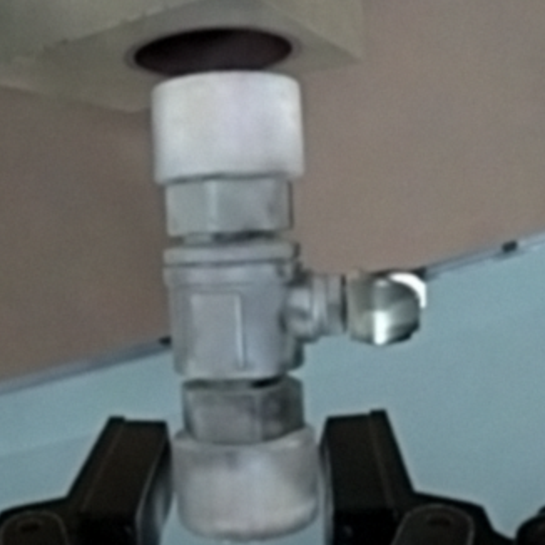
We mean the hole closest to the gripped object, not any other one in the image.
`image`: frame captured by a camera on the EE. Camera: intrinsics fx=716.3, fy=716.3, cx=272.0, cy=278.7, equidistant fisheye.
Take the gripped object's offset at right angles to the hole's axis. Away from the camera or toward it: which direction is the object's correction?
Toward the camera.

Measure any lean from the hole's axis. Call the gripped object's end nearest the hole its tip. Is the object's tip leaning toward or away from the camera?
It's leaning toward the camera.

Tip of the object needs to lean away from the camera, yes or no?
Yes

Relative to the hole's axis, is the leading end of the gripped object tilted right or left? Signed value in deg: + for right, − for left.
1.1

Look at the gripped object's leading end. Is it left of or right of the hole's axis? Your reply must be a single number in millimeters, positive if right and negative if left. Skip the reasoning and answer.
2.2

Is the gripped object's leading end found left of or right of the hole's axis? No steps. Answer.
Right
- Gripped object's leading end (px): x=225, y=88
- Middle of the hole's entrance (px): x=213, y=54
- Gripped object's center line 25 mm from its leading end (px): x=230, y=197
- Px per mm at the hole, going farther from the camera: 1.3
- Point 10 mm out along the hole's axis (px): x=215, y=97
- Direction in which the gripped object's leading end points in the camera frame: [-0.05, -1.00, -0.05]
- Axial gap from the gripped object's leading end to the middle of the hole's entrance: 7.2 mm
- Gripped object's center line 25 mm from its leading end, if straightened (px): x=232, y=196
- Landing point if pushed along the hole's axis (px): x=223, y=58
